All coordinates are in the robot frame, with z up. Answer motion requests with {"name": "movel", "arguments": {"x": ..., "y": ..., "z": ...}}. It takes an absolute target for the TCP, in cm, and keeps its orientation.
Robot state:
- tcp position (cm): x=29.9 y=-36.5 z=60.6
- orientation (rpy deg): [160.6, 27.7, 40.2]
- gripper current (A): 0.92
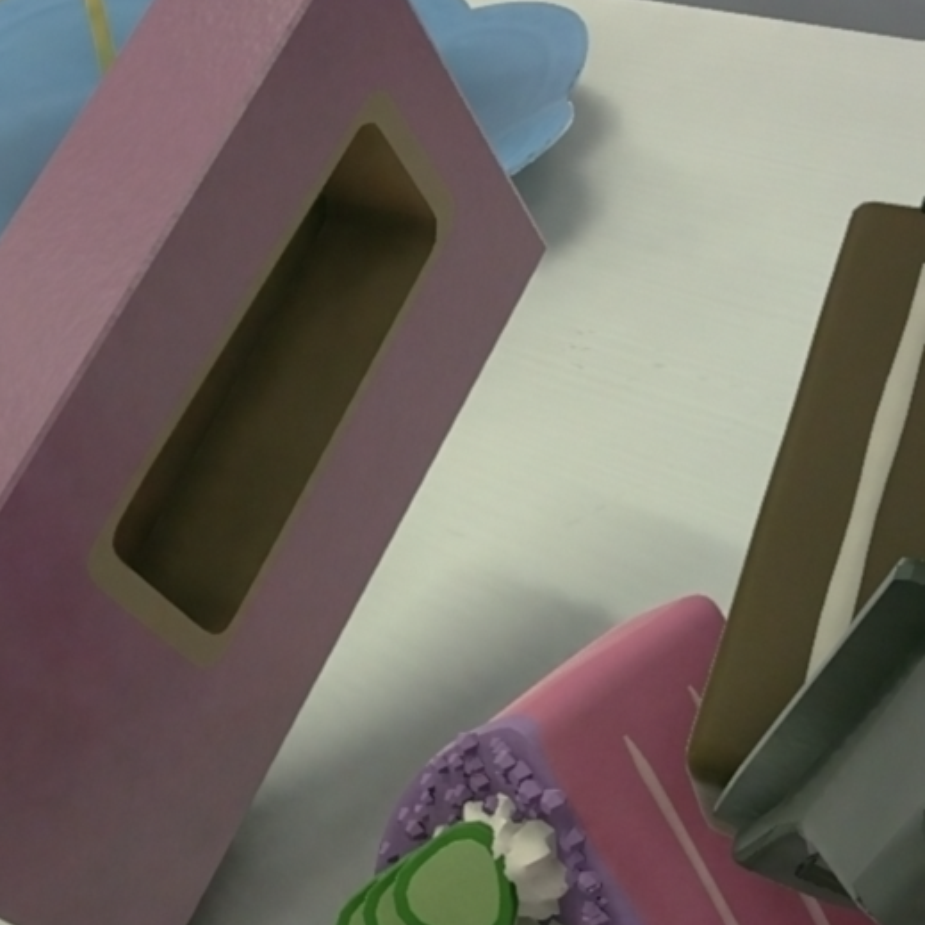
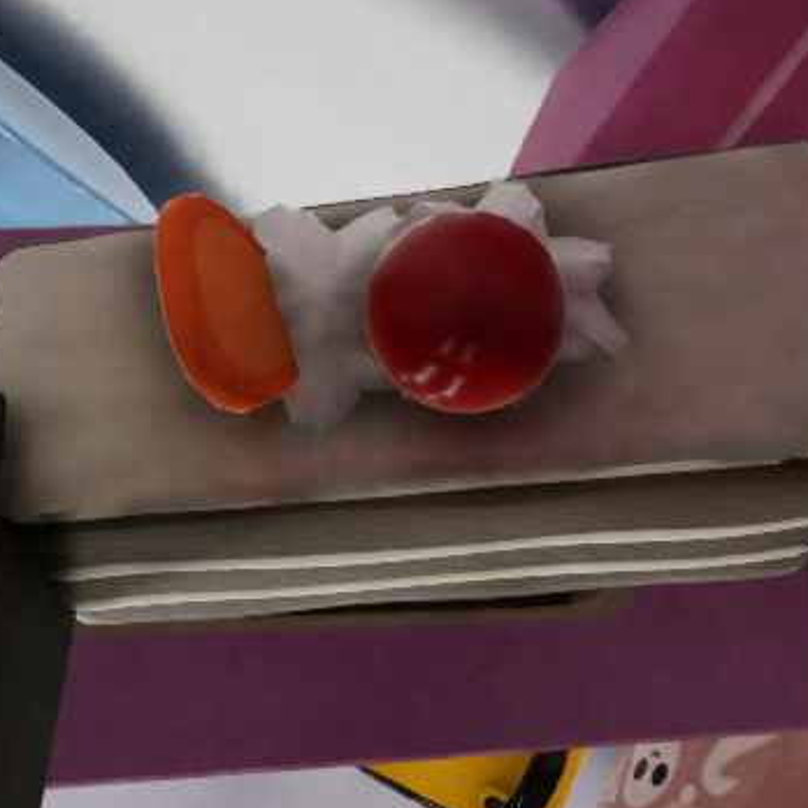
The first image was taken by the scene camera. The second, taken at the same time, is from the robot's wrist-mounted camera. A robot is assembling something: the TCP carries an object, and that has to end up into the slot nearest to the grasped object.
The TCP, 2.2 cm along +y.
{"name": "movel", "arguments": {"x": 29.9, "y": -34.3, "z": 60.6}}
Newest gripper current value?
0.92 A
